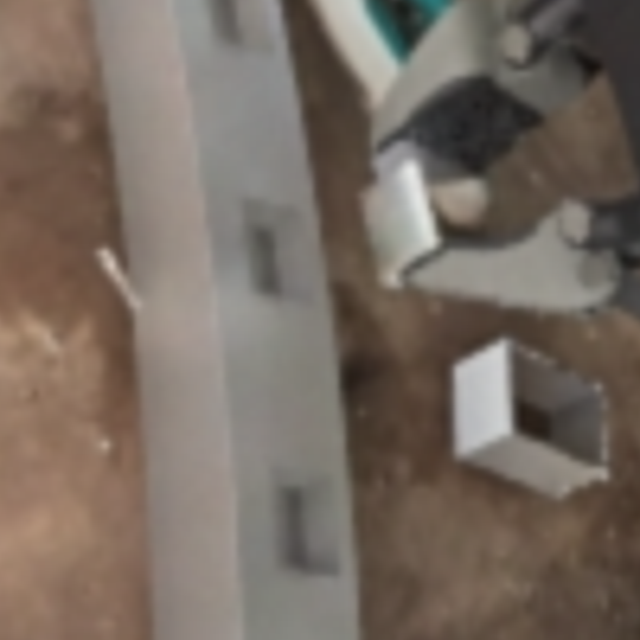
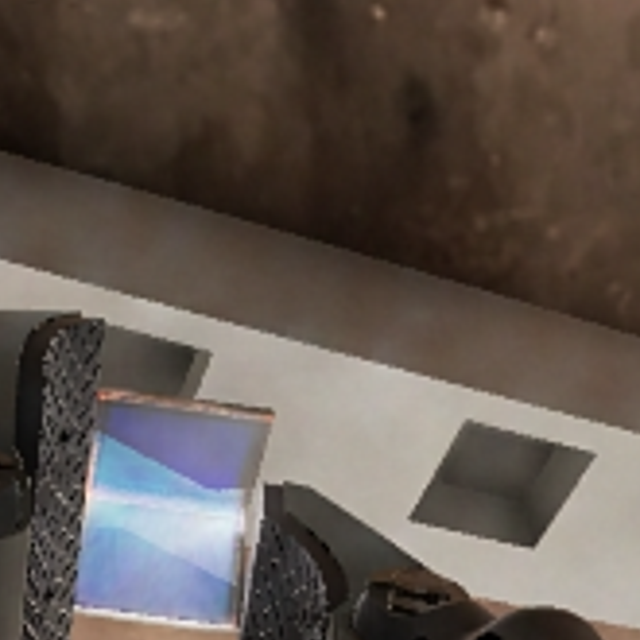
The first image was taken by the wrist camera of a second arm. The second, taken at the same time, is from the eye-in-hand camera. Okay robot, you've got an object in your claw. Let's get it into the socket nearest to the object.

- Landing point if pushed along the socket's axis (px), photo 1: (320, 283)
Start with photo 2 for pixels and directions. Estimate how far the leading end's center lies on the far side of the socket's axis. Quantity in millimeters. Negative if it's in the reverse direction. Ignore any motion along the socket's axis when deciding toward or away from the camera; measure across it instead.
-13
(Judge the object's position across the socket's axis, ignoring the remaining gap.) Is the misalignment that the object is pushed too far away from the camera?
No
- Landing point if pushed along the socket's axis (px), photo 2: (181, 325)
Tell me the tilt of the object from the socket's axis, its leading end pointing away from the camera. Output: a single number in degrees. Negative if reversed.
-4
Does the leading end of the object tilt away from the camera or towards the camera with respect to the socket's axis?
Towards
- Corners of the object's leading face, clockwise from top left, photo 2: (97, 384), (274, 409), (243, 518), (81, 495)
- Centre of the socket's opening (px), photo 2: (113, 389)
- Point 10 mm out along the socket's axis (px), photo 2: (108, 432)
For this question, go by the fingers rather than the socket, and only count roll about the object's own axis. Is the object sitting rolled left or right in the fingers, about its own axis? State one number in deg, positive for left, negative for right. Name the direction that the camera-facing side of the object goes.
-2
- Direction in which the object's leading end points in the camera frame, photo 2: [0.06, -0.58, 0.81]
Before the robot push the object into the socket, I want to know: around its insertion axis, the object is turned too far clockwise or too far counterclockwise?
Too far counterclockwise
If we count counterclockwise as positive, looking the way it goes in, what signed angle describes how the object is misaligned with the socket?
8°
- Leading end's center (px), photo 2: (174, 454)
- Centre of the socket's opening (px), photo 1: (278, 250)
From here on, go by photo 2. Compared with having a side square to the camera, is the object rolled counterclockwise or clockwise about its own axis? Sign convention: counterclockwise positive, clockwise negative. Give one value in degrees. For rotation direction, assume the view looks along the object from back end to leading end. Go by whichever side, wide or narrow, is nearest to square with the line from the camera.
-6
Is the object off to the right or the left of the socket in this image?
The right
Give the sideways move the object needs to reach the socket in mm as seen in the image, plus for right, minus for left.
-9 mm
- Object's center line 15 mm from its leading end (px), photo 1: (437, 213)
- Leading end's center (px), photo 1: (397, 238)
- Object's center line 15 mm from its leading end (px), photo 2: (167, 546)
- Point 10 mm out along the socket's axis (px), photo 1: (304, 234)
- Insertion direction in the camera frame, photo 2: [0.05, -0.53, 0.85]
